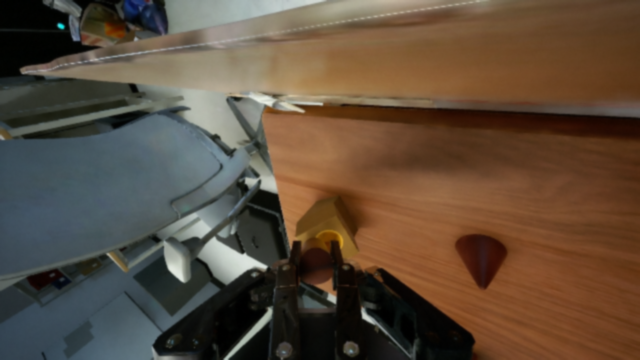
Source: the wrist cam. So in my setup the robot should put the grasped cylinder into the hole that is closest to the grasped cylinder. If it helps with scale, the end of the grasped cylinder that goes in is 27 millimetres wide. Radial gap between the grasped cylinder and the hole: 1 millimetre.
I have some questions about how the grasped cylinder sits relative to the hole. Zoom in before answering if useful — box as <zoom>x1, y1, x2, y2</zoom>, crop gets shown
<zoom>200, 190, 370, 360</zoom>
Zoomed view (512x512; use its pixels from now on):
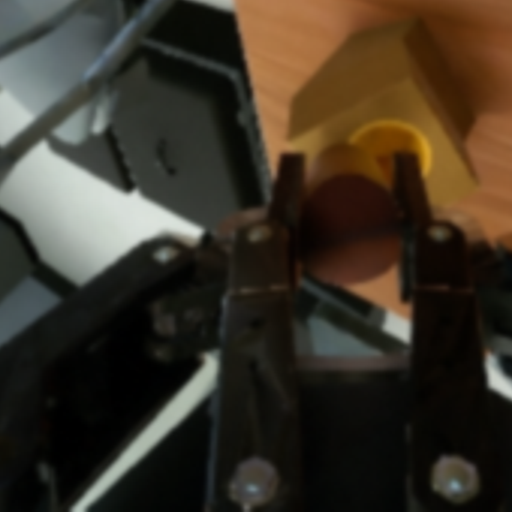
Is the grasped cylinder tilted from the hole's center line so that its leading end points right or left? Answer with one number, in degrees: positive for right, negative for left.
-2.6
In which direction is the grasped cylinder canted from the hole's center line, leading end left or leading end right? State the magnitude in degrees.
Left, 2.6°
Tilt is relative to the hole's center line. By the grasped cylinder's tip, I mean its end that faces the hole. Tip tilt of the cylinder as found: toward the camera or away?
As found, the tip is tilted 27.1° away from the camera.
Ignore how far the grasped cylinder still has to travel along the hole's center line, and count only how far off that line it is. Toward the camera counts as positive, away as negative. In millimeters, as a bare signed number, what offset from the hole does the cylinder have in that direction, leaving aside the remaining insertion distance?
-3
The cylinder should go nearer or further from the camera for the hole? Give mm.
Nearer, 3 mm.
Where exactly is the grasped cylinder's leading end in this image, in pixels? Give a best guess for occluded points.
(343, 181)
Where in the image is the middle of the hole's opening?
(386, 159)
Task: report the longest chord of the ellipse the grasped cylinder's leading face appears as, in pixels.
79 px
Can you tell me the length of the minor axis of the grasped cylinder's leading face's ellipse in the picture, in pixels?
75 px
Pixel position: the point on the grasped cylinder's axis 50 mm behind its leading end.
(348, 215)
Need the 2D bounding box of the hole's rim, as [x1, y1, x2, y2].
[346, 124, 425, 192]
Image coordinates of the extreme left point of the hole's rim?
(346, 163)
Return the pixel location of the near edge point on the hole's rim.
(383, 125)
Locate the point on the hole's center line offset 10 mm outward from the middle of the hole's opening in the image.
(389, 176)
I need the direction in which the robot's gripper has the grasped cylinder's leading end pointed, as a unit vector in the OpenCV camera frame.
[-0.05, 0.15, 0.99]
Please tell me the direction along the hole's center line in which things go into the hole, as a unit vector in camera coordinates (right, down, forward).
[-0.05, -0.32, 0.95]
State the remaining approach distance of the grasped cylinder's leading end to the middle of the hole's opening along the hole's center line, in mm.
7 mm
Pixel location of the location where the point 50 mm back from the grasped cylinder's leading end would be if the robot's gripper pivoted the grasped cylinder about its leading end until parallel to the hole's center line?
(348, 296)
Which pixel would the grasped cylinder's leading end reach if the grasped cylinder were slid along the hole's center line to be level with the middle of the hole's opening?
(343, 169)
